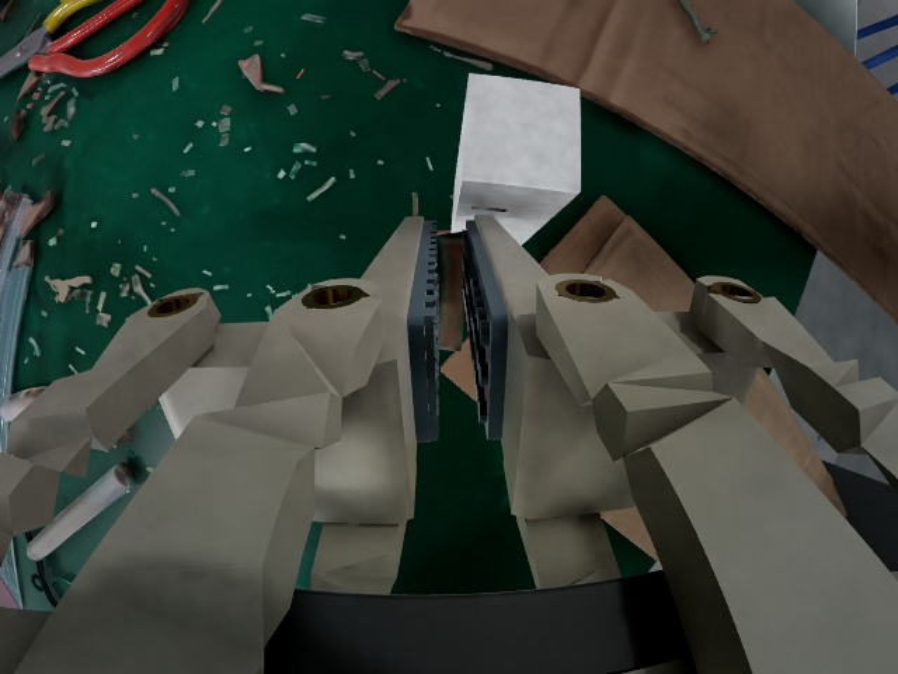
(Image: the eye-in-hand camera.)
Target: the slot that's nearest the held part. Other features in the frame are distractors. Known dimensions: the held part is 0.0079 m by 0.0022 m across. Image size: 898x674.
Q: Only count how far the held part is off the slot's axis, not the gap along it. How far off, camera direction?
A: 2.2 mm too far from the camera.
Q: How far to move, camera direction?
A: 2.2 mm toward the camera.
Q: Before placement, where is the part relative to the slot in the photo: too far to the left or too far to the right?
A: It's too far to the left.
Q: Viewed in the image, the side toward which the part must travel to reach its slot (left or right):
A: Right
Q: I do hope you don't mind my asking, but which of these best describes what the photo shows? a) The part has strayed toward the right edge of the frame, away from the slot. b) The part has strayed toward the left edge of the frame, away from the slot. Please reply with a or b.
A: b
